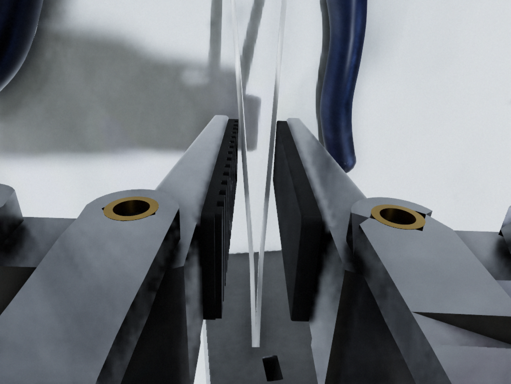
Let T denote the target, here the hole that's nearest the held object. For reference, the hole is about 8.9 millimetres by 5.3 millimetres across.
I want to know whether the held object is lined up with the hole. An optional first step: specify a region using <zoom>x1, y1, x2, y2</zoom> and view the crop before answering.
<zoom>160, 214, 330, 384</zoom>
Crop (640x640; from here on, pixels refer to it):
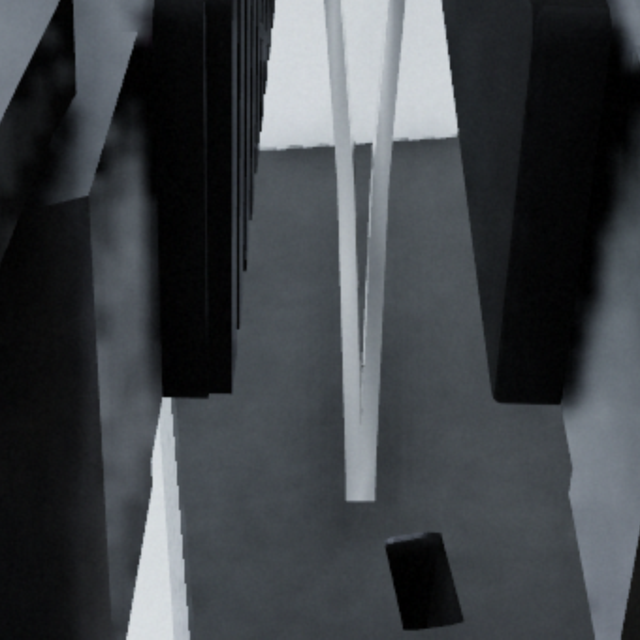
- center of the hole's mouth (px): (422, 579)
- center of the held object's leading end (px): (360, 481)
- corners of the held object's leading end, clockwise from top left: (346, 459), (374, 460), (375, 503), (345, 503)
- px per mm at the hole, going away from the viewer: 10.5
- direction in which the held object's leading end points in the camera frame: [-0.01, 0.99, 0.17]
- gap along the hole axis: 3.2 mm
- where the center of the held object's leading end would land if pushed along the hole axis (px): (358, 504)
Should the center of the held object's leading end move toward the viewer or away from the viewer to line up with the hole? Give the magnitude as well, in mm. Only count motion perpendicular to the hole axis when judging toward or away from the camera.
6.5 mm toward
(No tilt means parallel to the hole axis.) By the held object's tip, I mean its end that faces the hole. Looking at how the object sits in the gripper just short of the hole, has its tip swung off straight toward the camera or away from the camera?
Its tip has swung 19° toward the camera.
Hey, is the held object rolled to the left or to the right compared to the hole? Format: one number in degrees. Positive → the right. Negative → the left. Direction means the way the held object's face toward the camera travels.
-12
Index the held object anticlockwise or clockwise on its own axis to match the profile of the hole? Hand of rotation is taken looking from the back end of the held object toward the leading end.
anticlockwise
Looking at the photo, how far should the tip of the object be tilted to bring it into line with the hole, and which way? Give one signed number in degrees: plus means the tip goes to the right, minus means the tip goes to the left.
-5°
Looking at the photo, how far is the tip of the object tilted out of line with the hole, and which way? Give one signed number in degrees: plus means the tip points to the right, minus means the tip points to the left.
5°
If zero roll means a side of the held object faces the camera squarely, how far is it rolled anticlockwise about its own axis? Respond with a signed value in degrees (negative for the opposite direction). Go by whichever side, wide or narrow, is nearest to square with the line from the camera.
0
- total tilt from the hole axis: 20 deg
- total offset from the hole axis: 9.2 mm
